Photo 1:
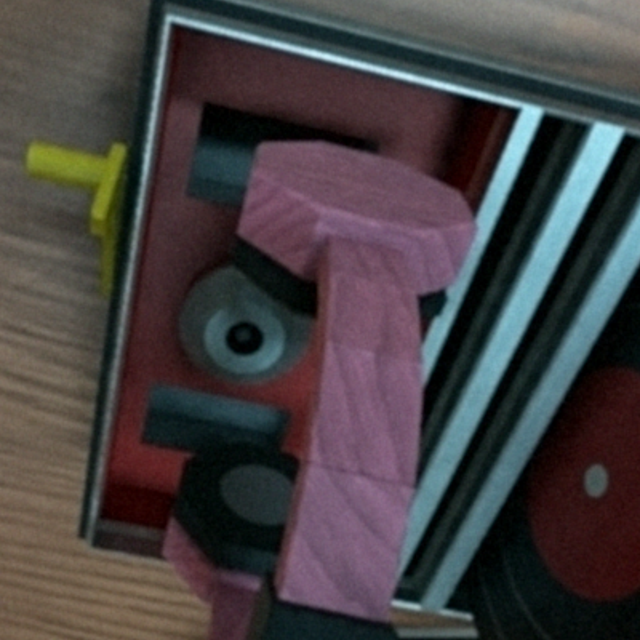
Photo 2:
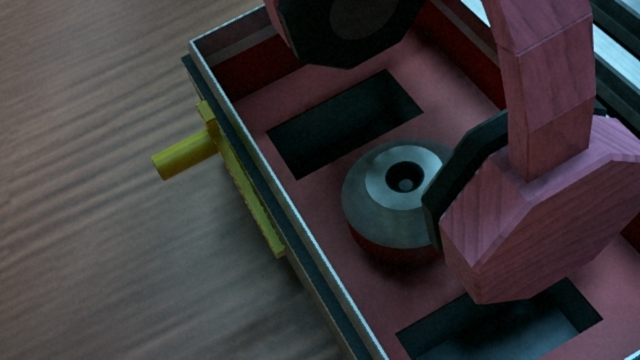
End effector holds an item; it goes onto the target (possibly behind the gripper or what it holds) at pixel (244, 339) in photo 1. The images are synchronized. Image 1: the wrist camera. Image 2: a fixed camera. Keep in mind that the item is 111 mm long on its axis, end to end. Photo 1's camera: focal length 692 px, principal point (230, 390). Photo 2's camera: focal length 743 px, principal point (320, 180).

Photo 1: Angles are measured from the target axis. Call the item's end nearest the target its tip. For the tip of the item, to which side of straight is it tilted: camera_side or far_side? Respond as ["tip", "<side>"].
["tip", "camera_side"]
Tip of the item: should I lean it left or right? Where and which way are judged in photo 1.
Left.
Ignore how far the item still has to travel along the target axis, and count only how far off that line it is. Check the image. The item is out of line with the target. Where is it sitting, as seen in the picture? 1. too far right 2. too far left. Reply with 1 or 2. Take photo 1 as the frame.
1
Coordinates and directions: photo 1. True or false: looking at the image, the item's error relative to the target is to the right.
True
